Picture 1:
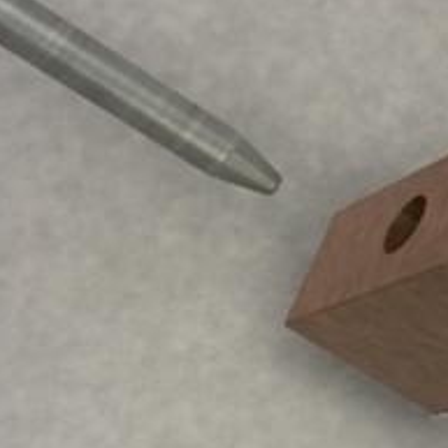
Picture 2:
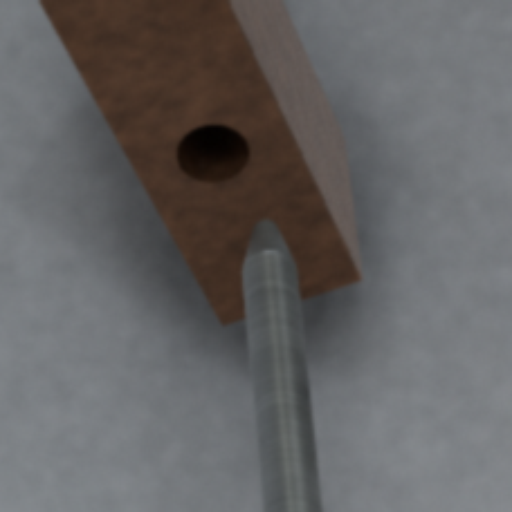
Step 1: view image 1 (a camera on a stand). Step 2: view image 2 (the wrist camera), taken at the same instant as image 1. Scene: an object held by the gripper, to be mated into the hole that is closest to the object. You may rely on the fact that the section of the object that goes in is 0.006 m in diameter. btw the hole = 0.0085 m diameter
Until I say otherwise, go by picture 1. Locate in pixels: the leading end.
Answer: (276,186)
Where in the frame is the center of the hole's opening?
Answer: (404,224)
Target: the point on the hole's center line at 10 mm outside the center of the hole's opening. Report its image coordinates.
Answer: (339,181)
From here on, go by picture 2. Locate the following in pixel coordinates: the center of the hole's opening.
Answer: (213,154)
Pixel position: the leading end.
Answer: (265,227)
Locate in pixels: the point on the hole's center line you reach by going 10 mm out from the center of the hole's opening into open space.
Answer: (217,212)
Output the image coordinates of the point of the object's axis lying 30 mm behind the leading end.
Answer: (284,426)
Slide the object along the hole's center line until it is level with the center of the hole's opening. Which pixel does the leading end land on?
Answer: (255,125)
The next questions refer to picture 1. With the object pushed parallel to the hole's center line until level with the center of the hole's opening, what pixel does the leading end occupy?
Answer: (394,262)
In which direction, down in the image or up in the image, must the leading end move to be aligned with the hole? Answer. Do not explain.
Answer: Up
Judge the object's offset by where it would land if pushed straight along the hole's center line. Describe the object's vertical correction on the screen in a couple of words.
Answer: Move it up
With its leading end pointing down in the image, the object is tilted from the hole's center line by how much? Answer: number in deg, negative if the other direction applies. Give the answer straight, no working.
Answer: 0
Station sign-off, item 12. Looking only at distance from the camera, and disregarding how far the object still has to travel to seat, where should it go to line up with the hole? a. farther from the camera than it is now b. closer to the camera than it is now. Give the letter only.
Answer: a
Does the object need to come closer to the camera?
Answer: No.
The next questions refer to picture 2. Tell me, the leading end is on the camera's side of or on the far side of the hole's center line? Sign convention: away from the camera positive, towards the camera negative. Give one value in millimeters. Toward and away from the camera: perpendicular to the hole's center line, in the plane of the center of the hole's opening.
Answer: -4
